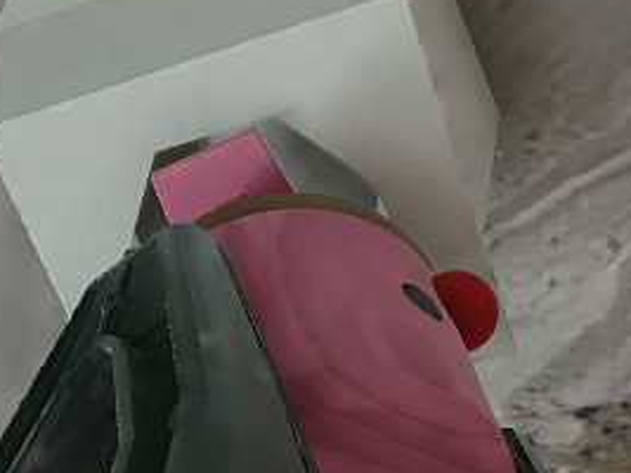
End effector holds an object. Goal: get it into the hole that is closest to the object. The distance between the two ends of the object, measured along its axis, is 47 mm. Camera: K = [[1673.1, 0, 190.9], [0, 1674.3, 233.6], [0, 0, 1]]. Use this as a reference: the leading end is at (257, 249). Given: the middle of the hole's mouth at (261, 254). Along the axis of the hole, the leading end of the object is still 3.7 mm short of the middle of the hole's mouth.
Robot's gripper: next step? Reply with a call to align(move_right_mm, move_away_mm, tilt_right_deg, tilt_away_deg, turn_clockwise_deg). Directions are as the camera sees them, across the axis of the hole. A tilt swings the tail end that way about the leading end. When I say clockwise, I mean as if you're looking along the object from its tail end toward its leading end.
align(0.3, 3.1, -4, 1, 0)
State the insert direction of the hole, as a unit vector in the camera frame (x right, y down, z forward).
[-0.04, -0.54, 0.84]
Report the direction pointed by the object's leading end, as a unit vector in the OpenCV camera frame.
[-0.10, -0.52, 0.85]
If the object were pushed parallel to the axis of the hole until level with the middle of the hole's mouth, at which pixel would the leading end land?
(255, 231)
